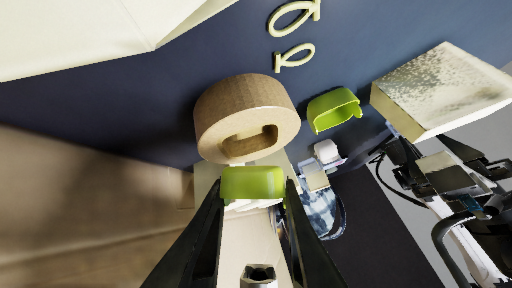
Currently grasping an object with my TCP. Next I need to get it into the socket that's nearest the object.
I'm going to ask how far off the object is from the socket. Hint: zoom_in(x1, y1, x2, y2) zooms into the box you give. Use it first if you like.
zoom_in(160, 80, 310, 230)
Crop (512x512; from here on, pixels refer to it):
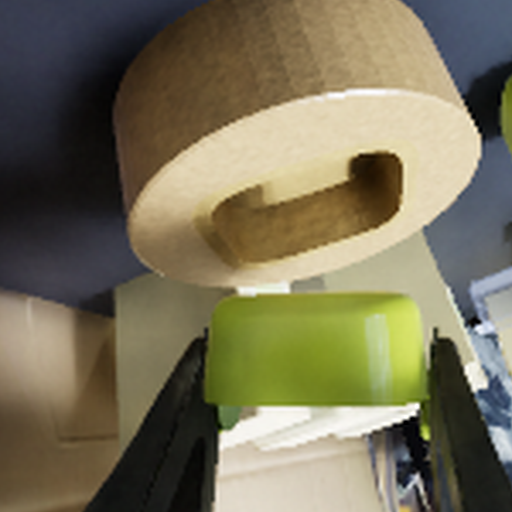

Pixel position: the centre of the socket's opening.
(314, 214)

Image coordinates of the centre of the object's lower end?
(320, 292)

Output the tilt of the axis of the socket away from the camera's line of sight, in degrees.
64

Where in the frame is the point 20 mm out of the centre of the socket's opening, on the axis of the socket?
(336, 285)

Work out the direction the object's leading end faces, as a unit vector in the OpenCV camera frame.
[-0.02, -0.98, 0.17]

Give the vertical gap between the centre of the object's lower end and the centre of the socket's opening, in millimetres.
21.8

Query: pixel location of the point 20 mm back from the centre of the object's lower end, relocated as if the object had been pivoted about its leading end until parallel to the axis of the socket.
(346, 379)

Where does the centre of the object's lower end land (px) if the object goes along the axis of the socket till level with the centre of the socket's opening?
(296, 211)

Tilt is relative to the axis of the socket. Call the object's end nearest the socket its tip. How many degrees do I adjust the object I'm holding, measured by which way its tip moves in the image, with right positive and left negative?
-16°

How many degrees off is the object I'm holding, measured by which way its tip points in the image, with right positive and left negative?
16°

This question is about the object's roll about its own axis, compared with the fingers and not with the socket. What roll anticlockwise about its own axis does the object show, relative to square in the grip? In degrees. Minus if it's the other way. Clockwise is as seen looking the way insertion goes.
7

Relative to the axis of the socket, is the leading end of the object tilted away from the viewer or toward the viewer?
Toward

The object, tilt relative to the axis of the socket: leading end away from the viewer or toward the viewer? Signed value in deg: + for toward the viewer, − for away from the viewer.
16

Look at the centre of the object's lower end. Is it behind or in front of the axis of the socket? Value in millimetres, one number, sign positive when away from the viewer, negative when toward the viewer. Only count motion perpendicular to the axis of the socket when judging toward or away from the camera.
-4.2

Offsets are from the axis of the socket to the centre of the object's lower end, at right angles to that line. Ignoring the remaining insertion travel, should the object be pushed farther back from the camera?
Yes.

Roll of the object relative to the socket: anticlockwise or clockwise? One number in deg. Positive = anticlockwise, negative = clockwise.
8

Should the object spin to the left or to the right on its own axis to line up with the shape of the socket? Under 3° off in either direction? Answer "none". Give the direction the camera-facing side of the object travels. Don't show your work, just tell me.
Right

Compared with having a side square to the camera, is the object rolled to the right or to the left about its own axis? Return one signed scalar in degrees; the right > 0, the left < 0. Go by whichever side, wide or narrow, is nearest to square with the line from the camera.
-13
